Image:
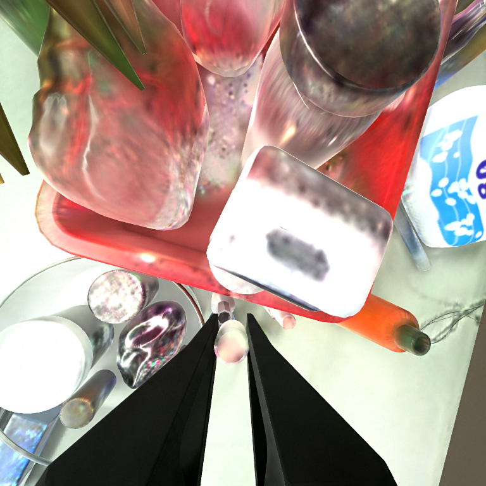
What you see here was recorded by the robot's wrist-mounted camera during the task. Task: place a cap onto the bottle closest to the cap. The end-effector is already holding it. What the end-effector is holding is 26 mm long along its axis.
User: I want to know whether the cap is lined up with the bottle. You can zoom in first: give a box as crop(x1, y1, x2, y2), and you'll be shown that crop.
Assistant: crop(170, 280, 300, 410)
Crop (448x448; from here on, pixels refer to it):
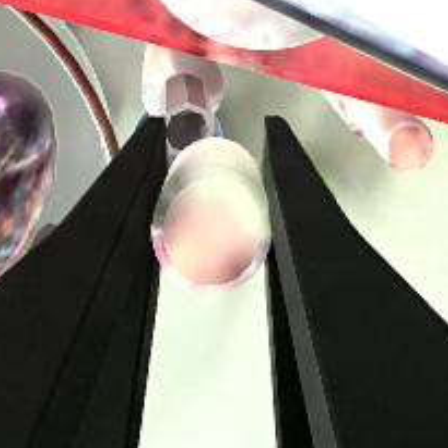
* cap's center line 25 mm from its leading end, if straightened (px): (228, 274)
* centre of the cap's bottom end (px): (213, 186)
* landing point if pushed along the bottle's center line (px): (202, 119)

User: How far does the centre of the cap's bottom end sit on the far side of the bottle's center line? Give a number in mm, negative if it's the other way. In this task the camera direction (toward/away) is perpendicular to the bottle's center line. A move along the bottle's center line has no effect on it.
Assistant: -2.0
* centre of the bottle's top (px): (187, 130)
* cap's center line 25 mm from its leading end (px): (212, 228)
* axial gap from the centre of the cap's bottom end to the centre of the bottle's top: 32.0 mm

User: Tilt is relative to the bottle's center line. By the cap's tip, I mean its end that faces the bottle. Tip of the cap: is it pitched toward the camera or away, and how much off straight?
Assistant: Away, 14°

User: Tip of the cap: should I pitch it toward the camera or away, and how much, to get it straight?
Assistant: Toward, 14°
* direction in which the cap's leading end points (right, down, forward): [-0.05, 0.25, 0.97]
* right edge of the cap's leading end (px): (260, 178)
